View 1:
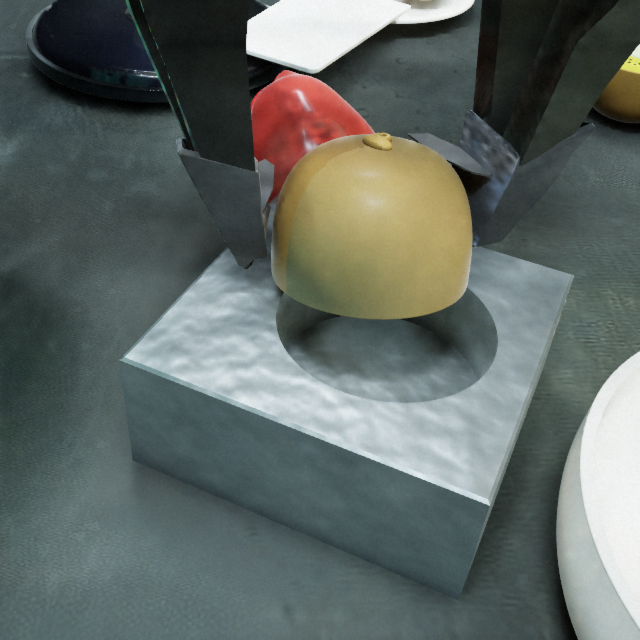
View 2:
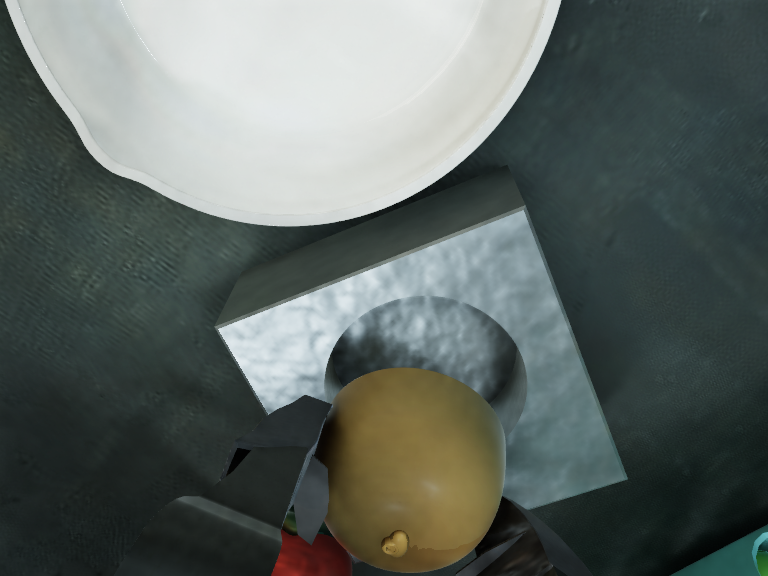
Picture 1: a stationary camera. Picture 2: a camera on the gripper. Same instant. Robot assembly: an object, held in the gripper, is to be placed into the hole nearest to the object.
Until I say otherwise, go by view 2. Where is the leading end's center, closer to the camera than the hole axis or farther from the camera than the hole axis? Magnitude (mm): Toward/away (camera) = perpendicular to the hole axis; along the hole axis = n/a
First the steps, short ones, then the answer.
View 2: leading end at (411, 436), hole at (423, 389)
View 1: leading end at (369, 274), hole at (387, 321)
Let g be the gap along the axis, d the offset away from view 2's camera, and s the offset to the right in view 2
s ≈ -3.2 mm
In view 2 it looks 11.6 mm out along the axis: 0.54 g + 0.84 d + 0.01 s = 11.6
In view 1 it looks 10.4 mm out along the axis: 0.76 g + 0.39 d - 0.52 s = 10.4
Solving: g = 6.5 mm, d = 9.6 mm
=> 9.6 mm farther
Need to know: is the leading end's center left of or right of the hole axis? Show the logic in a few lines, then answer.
Leading end at (411, 436), hole at (423, 389)
Gap along the axis ≈ 6.5 mm
Pushed straight in, it lands at (411, 421)
Its miss has a component of 12.7 px left
Scale that way ≈ 3.92 px/mm
Offset = 12.7 / 3.92 = 3.2 mm
=> Left
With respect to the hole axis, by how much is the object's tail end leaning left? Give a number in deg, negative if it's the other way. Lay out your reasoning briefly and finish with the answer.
Leading end at (411, 436)
30 mm back along its center line: (397, 535)
If it were straight, that would be at (412, 520)
The difference has a component of 15.6 px left
At about 4.63 px/mm, that's 15.6 / 4.63 = 3.4 mm
Its tail end leans asin(3.4 / 30) = 7° that way, so its leading end points right
=> 7
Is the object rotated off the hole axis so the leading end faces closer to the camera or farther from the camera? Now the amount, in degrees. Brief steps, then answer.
Leading end at (411, 436)
30 mm back along its center line: (397, 535)
If it were straight, that would be at (412, 520)
The difference has a component of 17.7 px farther from the camera
At about 3.59 px/mm, that's 17.7 / 3.59 = 4.9 mm
Its tail end leans asin(4.9 / 30) = 9° that way, so its leading end points closer to the camera
=> 9 degrees closer
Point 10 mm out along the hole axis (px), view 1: (392, 288)
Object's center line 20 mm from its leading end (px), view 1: (375, 194)
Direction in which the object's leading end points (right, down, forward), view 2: [0.13, -0.56, 0.82]
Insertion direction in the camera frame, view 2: [0.03, -0.42, 0.91]
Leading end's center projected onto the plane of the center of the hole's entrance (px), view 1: (367, 295)
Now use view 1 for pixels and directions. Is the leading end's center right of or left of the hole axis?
Left
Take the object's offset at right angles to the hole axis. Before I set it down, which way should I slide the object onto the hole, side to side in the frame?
Right
